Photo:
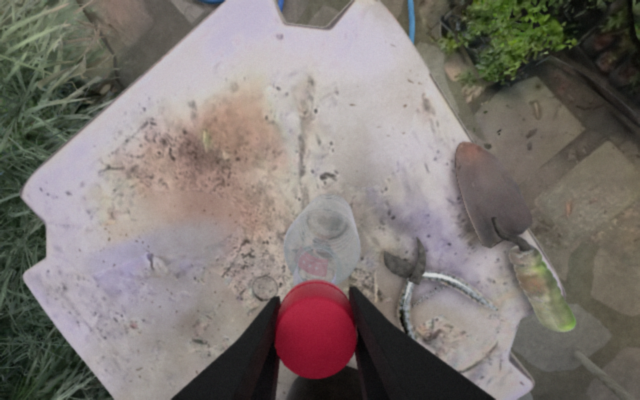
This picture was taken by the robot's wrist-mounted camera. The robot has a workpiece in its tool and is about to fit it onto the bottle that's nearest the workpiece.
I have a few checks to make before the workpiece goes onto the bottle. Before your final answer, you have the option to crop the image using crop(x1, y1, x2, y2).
crop(260, 230, 400, 370)
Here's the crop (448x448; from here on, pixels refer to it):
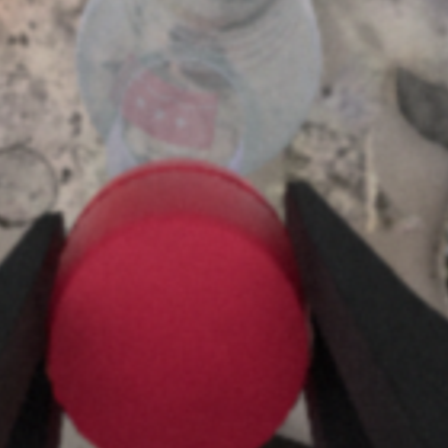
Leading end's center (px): (178, 272)
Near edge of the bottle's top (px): (186, 95)
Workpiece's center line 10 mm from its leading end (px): (178, 312)
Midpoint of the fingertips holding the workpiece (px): (175, 231)
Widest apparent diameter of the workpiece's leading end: 232 px
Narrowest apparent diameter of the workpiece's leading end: 228 px
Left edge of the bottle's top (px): (105, 145)
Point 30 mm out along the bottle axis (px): (150, 257)
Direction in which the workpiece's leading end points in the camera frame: [-0.02, -0.02, 1.00]
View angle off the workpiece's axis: 27°
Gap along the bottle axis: 33.9 mm
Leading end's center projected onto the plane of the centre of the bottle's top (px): (197, 158)
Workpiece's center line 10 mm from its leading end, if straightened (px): (170, 320)

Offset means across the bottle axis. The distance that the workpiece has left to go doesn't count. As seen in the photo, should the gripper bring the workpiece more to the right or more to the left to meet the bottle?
It should bring it more to the left.

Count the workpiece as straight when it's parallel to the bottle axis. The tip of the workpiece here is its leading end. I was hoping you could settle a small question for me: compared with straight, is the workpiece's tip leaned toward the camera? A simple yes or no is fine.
No

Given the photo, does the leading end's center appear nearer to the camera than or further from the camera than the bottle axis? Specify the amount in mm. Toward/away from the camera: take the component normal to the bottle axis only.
1.3 mm nearer

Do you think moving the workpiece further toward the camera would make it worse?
Yes
